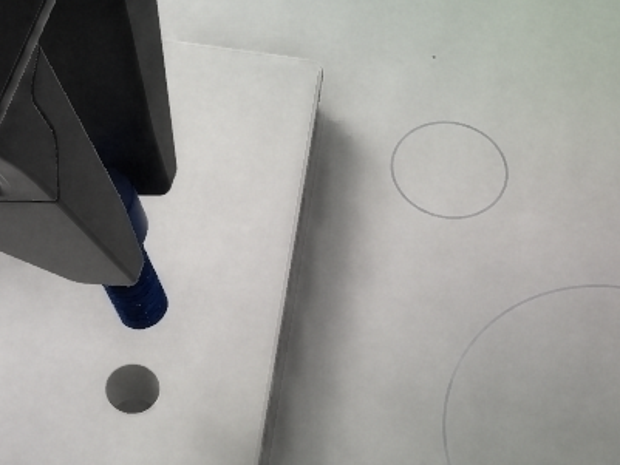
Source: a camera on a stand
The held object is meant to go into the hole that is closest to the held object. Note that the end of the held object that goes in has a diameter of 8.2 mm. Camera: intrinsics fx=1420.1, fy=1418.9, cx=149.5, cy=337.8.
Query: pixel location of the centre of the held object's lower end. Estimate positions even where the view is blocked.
x=144, y=308

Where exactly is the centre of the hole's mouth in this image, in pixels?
x=132, y=388

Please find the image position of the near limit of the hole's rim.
x=133, y=413

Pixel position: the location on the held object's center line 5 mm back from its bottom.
x=135, y=291

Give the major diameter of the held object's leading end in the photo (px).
52 px

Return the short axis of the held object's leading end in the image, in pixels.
41 px

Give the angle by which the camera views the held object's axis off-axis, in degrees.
37°

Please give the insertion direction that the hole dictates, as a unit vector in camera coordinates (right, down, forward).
[0.01, 0.45, 0.89]

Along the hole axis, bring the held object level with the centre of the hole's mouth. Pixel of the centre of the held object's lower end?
x=146, y=364

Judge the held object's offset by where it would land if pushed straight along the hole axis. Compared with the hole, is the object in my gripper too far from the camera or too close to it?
It's too far from the camera.

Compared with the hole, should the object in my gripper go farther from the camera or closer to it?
It should go closer to the camera.

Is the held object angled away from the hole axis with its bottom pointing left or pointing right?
Right

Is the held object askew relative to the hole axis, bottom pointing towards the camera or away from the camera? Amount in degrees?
Towards, 7°

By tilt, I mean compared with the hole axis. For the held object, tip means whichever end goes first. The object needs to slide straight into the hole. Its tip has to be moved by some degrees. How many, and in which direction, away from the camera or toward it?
7 degrees, away from the camera.
